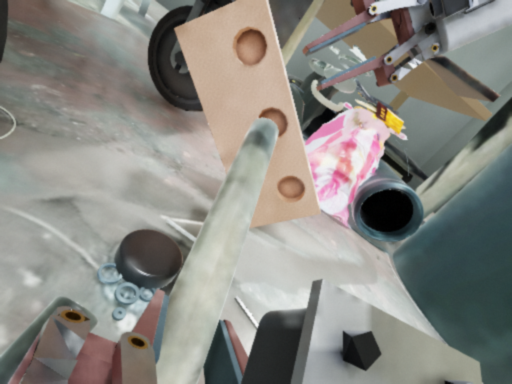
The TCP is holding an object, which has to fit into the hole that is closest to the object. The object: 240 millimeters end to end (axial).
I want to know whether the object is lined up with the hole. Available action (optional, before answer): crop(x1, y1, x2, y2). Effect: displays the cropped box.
crop(190, 50, 350, 210)
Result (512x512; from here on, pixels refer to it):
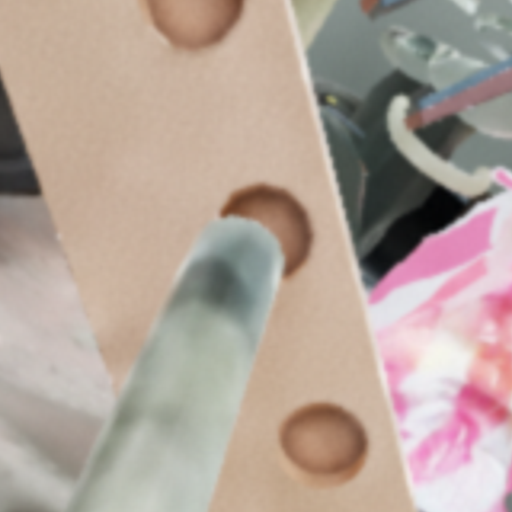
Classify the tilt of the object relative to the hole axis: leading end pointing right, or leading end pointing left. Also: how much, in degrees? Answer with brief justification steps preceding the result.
Leading end at (239,255)
50 mm back along its center line: (192,363)
If it were straight, that would be at (211,288)
The difference has a component of 22.9 px left
At about 3.97 px/mm, that's 22.9 / 3.97 = 5.8 mm
Its back end leans asin(5.8 / 50) = 7° that way, so its leading end points right
Answer: 7° right
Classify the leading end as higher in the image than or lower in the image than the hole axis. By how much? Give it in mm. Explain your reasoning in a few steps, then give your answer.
Leading end at (239,255), hole at (261,237)
Gap along the axis ≈ 32.3 mm
Pushed straight in, it lands at (253,239)
Its miss has a component of 2.8 px down in the image
Scale that way ≈ 3.12 px/mm
Offset = 2.8 / 3.12 = 0.9 mm
Answer: 0.9 mm lower
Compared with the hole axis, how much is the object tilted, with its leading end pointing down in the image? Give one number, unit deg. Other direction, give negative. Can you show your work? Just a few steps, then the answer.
Leading end at (239,255)
50 mm back along its center line: (192,363)
If it were straight, that would be at (211,288)
The difference has a component of 80.8 px down in the image
At about 3.96 px/mm, that's 80.8 / 3.96 = 20.4 mm
Its back end leans asin(20.4 / 50) = 24° that way, so its leading end points up in the image
Answer: -24
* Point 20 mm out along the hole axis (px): (253,246)
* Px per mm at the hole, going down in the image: 3.1
